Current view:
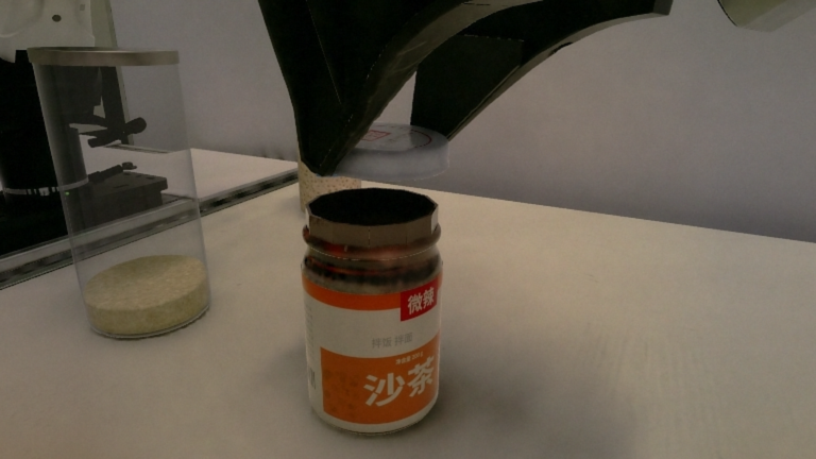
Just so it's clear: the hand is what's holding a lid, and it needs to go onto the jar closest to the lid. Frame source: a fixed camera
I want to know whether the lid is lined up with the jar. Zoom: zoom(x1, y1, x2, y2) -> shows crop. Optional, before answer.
zoom(250, 90, 520, 360)
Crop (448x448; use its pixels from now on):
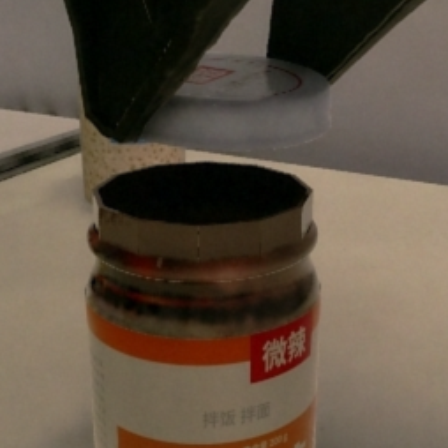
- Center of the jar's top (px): (203, 189)
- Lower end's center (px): (214, 115)
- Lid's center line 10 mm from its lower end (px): (216, 79)
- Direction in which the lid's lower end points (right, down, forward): [-0.07, 0.92, 0.38]
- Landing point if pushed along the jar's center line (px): (215, 168)
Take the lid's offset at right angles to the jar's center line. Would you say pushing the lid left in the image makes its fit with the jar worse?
No
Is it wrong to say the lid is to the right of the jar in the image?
No
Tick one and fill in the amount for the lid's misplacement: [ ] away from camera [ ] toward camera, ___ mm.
Away from camera, 19.7 mm
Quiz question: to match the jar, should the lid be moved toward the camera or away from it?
Toward it
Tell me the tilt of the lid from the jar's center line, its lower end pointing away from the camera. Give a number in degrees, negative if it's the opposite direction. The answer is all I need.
3
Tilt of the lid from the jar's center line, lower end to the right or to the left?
Left
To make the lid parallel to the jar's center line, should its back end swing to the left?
Yes
